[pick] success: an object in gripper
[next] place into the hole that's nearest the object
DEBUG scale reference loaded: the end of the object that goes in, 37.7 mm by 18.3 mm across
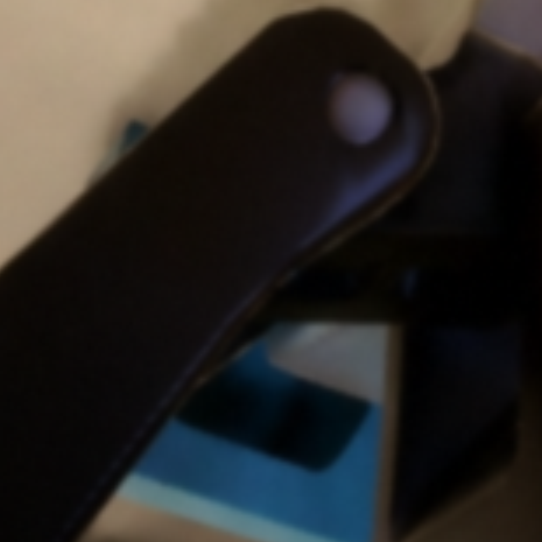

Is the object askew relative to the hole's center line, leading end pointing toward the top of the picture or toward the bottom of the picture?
down
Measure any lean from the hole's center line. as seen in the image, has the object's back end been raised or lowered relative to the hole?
it's been raised.
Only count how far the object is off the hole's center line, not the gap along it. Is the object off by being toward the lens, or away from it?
Away from the lens, 9 mm.
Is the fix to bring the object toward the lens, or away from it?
Toward the lens, 9 mm.
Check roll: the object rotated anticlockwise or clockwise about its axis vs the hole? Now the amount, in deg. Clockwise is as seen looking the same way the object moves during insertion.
2° clockwise
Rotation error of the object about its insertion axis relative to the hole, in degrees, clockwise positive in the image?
+2
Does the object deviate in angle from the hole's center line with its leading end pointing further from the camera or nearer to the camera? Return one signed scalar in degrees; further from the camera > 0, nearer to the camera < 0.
+8
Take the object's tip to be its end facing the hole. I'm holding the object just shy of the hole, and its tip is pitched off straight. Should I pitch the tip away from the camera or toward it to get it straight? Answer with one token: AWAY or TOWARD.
TOWARD
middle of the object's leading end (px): (328, 356)
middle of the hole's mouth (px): (275, 378)
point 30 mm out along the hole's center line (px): (360, 373)
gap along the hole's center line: 2 mm
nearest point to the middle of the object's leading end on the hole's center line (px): (281, 378)
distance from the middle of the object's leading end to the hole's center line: 10 mm
